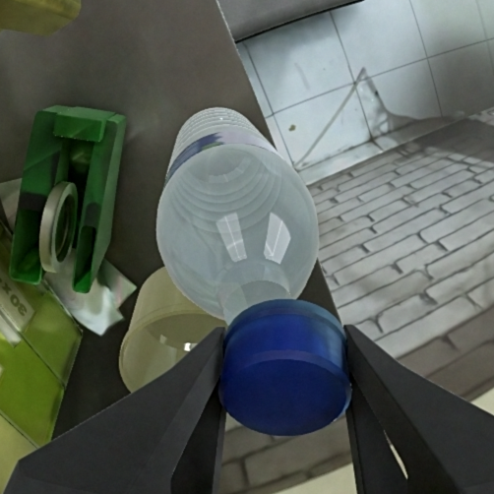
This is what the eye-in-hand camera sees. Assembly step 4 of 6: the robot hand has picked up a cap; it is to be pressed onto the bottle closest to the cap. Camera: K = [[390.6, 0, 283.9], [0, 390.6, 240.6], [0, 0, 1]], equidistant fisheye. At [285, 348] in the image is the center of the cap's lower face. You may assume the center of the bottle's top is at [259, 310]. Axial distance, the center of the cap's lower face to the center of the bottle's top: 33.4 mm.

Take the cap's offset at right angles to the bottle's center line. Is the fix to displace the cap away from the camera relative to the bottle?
Yes
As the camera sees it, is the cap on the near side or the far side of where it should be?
the near side
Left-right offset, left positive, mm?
-4.6 mm
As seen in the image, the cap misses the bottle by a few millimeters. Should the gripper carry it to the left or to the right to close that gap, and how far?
To the left, 4.6 mm
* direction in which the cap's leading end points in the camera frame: [0.01, -0.45, 0.89]
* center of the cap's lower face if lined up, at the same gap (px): [276, 373]
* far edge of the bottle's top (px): [267, 336]
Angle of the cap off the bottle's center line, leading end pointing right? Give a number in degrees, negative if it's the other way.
+13
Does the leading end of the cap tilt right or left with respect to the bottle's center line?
right
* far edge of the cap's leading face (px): [296, 388]
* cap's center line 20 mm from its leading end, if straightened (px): [302, 399]
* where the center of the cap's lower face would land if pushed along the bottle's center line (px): [265, 287]
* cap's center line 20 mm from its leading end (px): [284, 402]
